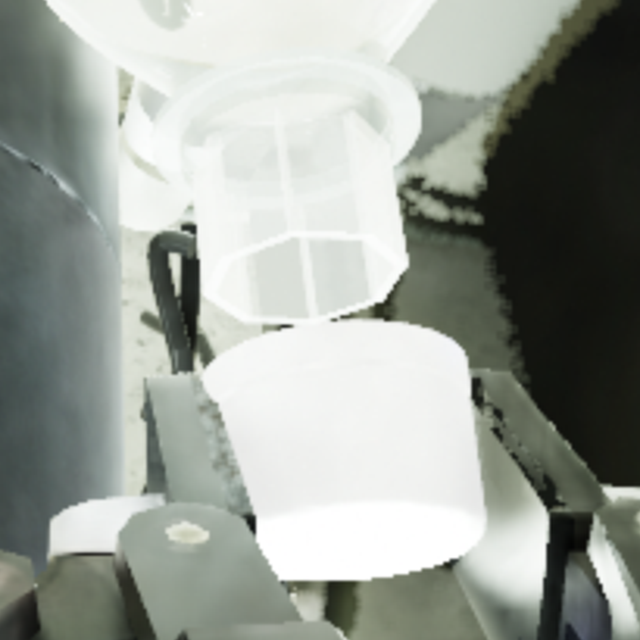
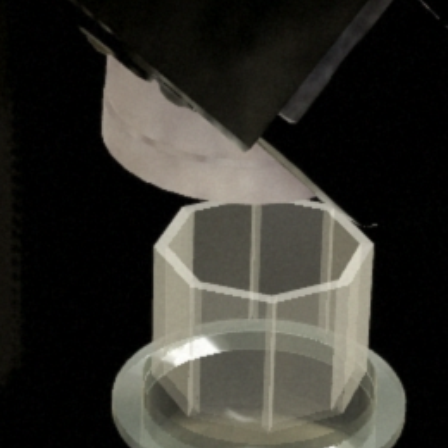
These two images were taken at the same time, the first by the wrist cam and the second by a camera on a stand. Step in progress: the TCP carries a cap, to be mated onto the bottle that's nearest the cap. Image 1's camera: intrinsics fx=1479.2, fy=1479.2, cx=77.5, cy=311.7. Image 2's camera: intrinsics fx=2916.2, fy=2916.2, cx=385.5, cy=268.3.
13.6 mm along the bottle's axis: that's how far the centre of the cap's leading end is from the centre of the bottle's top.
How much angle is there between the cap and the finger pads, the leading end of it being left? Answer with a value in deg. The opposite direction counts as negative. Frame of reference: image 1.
0
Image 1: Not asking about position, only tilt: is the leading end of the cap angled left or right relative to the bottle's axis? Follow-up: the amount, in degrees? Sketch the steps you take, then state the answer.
Leading end at (331, 375)
10 mm back along its center line: (340, 460)
If it were straight, that would be at (343, 459)
The difference has a component of 2.5 px left
At about 9.37 px/mm, that's 2.5 / 9.37 = 0.3 mm
Its rear end leans asin(0.3 / 10) = 2° that way, so its leading end points right
Final answer: 2 degrees right
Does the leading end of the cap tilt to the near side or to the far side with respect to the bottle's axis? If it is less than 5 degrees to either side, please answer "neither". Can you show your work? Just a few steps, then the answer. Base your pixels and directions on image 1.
Leading end at (331, 375)
10 mm back along its center line: (340, 460)
If it were straight, that would be at (343, 459)
The difference has a component of 0.8 px to the far side
At about 3.28 px/mm, that's 0.8 / 3.28 = 0.2 mm
Its rear end leans asin(0.2 / 10) = 1° that way, so its leading end points to the near side
Final answer: neither
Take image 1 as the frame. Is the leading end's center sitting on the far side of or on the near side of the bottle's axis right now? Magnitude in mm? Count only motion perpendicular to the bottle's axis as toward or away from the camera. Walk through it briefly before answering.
Image 1: leading end at (331, 375), bottle at (304, 280)
Image 2: leading end at (239, 137), bottle at (264, 244)
Let g be the gap along the axis, d the offset away from image 1's camera, and s the offset to the right in image 1
s ≈ 1.7 mm
In image 1 it looks 10.8 mm out along the axis: 0.89 g + 0.46 d = 10.8
In image 2 it looks -3.1 mm across the axis (right is positive): 0.67 d - 0.74 s = -3.1
Solving: g = 13.6 mm, d = -2.7 mm
Final answer: 2.7 mm to the near side
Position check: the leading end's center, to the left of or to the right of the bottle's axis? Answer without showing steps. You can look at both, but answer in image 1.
Right
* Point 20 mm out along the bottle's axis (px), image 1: (324, 438)
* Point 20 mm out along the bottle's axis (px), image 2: (270, 81)
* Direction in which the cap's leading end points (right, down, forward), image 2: [-0.09, 0.86, 0.51]
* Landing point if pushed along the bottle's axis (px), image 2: (236, 247)
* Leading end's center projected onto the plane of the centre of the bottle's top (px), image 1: (317, 267)
